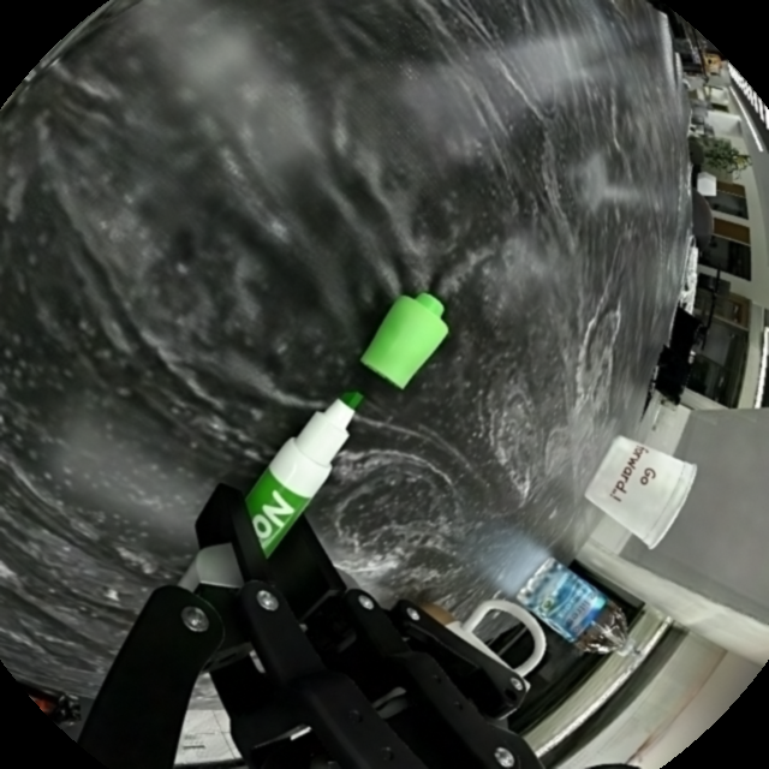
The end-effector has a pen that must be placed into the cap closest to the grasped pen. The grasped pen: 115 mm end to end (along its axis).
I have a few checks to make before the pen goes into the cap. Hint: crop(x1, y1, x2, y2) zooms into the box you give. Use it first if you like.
crop(250, 300, 430, 480)
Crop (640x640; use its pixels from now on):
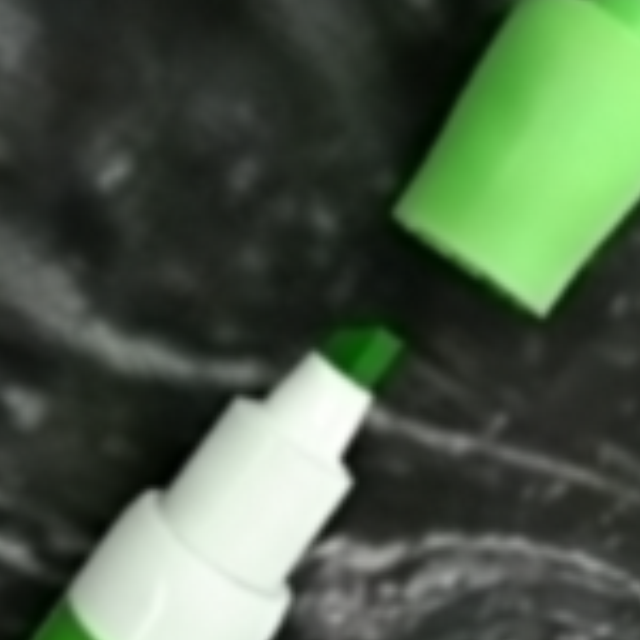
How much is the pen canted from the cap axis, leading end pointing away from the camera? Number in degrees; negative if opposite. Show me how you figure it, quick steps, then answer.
If it were straight, the pen would be seen about 92° from end-on
It's seen about 91° from end-on
Its back end leans 92 - 91 = 1° nearer to the camera, so its leading end points further from the camera
Answer: 1
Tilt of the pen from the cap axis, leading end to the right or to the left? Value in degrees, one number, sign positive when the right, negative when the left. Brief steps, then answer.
Leading end at (384, 329)
20 mm back along its center line: (244, 521)
If it were straight, that would be at (251, 524)
The difference has a component of 7.7 px to the left
At about 11.86 px/mm, that's 7.7 / 11.86 = 0.6 mm
Its back end leans asin(0.6 / 20) = 2° that way, so its leading end points to the right
Answer: 2
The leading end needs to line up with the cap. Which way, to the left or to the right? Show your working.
Leading end at (384, 329), cap at (466, 266)
Gap along the axis ≈ 8.3 mm
Pushed straight in, it lands at (440, 247)
Its miss has a component of 32.2 px to the left
Scale that way ≈ 11.92 px/mm
Offset = 32.2 / 11.92 = 2.7 mm
Answer: Right
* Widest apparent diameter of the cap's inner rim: 151 px
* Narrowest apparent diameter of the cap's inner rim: 7 px
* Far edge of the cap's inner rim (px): (463, 268)
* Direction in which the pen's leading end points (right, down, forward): [0.59, -0.80, 0.06]
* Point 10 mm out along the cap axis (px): (399, 364)
